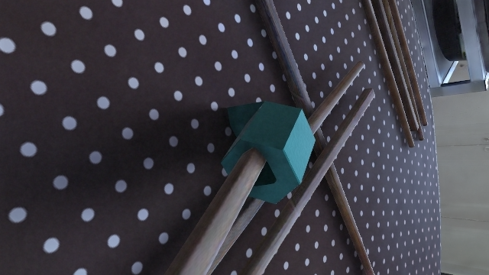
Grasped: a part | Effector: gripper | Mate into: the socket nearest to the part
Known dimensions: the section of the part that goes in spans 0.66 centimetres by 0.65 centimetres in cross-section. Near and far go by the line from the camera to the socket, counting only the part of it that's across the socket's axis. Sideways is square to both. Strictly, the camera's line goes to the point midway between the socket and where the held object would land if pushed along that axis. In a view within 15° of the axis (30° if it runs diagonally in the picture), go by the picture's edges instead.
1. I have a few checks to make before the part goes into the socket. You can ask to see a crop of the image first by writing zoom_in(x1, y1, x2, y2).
zoom_in(190, 100, 330, 240)
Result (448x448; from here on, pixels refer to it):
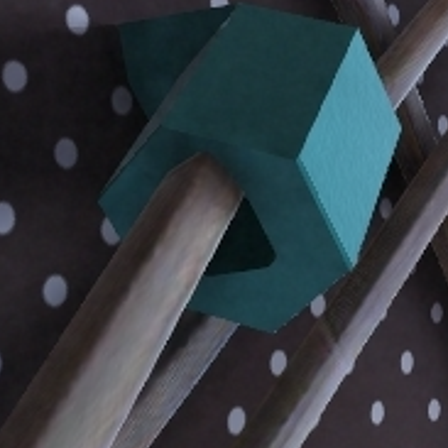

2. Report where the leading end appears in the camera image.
[206, 183]

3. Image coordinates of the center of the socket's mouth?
[219, 234]

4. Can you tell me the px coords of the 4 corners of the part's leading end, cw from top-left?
[162, 173], [208, 144], [250, 193], [203, 220]

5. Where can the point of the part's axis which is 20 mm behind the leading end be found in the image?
[132, 307]

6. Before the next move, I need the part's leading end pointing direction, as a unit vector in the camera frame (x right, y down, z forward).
[0.33, -0.48, 0.81]

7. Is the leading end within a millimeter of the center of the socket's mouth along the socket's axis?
Yes

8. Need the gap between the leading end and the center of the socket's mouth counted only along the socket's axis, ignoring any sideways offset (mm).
0.3

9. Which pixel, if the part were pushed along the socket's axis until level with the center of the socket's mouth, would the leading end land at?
[206, 181]

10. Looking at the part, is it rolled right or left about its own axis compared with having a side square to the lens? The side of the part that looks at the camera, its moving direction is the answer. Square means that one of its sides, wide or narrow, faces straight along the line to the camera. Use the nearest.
Right

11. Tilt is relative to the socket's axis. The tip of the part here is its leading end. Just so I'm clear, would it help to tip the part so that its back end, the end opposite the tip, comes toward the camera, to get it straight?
No

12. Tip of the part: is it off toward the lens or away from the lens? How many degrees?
Away from the lens, 4°

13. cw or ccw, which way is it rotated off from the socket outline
ccw

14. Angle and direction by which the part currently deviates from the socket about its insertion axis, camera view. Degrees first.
16° counterclockwise

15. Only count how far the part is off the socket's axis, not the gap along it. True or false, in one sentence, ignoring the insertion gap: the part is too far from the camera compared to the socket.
False, it is not too far from the camera.

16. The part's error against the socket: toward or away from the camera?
Toward

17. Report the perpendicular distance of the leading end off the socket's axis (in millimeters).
6.7
